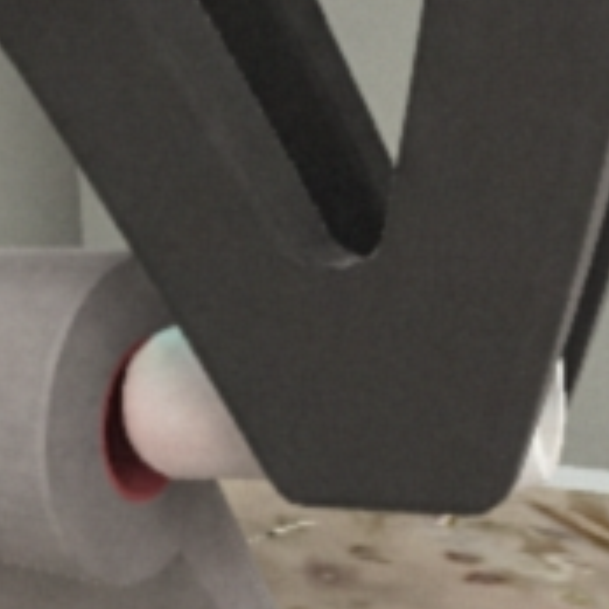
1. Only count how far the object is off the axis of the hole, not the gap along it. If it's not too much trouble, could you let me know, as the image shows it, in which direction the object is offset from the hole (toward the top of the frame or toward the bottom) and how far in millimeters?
Toward the top of the frame, 1.3 mm

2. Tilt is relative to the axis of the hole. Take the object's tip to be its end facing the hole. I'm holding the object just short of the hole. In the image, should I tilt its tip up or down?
Up

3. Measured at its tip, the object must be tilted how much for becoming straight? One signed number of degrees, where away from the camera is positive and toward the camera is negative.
-2°

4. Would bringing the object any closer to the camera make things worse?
Yes

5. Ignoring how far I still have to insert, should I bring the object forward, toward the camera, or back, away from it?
I should bring it back.

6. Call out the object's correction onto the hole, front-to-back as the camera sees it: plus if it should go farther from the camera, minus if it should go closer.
+2.7 mm
